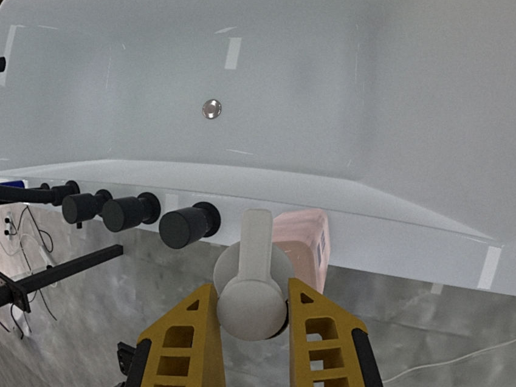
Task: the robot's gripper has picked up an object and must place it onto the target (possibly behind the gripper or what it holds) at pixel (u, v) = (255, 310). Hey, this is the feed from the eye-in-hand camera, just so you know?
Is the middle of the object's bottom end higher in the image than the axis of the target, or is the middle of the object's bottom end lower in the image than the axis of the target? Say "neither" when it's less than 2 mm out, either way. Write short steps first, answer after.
Leading end at (254, 277), target at (255, 310)
Gap along the axis ≈ 8.0 mm
Pushed straight on, it lands at (258, 272)
Its miss has a component of 38.2 px toward the top of the picture
Scale that way ≈ 1.63 px/mm
Offset = 38.2 / 1.63 = 23.4 mm
Answer: Higher

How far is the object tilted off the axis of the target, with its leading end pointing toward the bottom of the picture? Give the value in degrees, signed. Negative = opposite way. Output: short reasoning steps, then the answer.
Leading end at (254, 277)
30 mm back along its center line: (252, 304)
If it were straight, that would be at (232, 302)
The difference has a component of 0.0 px toward the bottom of the picture
At about 2.11 px/mm, that's 0.0 / 2.11 = 0.0 mm
Its back end leans asin(0.0 / 30) = 0° that way
Answer: 0

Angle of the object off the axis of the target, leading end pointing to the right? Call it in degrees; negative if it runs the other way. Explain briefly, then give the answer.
Leading end at (254, 277)
30 mm back along its center line: (252, 304)
If it were straight, that would be at (232, 302)
The difference has a component of 18.6 px to the right
At about 2.27 px/mm, that's 18.6 / 2.27 = 8.2 mm
Its back end leans asin(8.2 / 30) = 16° that way, so its leading end points to the left
Answer: -16
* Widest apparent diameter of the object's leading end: 81 px
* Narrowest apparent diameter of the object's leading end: 75 px
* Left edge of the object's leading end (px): (213, 276)
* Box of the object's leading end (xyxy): [213, 238, 294, 313]
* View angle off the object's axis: 22°
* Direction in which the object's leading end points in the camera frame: [0.05, -0.23, 0.97]
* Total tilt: 16°
